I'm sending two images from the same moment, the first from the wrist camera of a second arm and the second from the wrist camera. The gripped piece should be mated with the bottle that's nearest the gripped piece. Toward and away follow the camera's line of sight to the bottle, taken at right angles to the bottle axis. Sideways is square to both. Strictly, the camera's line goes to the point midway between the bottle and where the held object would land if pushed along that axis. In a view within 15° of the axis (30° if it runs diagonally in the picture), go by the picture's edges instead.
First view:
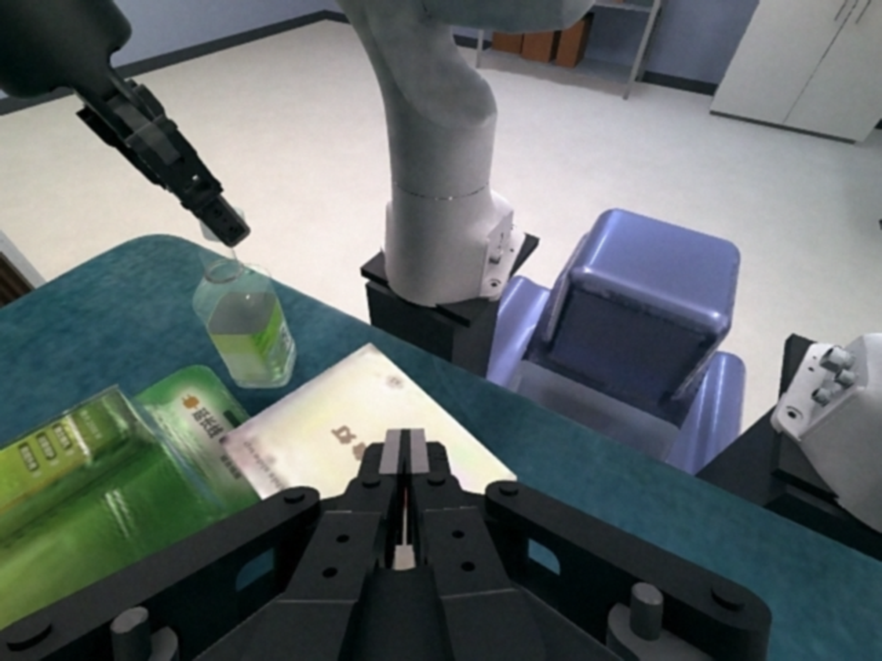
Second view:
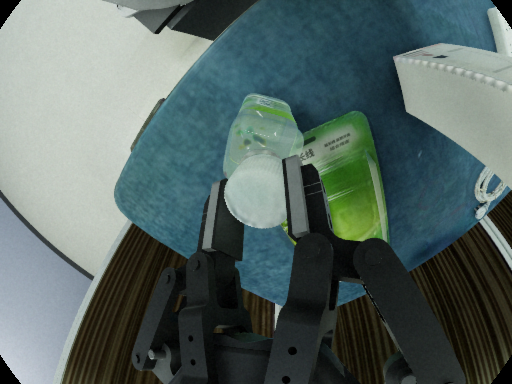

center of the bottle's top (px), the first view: [224, 269]
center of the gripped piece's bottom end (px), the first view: [225, 233]
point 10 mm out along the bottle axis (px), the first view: [219, 260]
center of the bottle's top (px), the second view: [261, 170]
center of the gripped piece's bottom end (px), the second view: [264, 183]
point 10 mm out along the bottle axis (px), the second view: [260, 178]
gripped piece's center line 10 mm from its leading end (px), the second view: [260, 193]
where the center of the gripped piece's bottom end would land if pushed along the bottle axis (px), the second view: [265, 153]
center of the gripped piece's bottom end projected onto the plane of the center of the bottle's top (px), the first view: [240, 269]

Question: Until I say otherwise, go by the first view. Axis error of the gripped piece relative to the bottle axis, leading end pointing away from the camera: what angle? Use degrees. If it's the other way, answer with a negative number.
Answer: -9

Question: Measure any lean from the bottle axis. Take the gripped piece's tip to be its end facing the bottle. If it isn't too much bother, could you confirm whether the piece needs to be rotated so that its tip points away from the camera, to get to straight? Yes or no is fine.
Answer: Yes

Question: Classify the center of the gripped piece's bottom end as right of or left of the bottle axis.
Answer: right

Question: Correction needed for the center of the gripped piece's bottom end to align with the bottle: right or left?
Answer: left

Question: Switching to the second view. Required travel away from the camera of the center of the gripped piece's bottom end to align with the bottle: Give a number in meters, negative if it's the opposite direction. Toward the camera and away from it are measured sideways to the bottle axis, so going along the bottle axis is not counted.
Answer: 0.0134

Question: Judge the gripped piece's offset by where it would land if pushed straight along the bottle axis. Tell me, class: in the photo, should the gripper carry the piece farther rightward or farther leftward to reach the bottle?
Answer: It should carry it farther leftward.

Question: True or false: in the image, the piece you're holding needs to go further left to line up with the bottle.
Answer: True
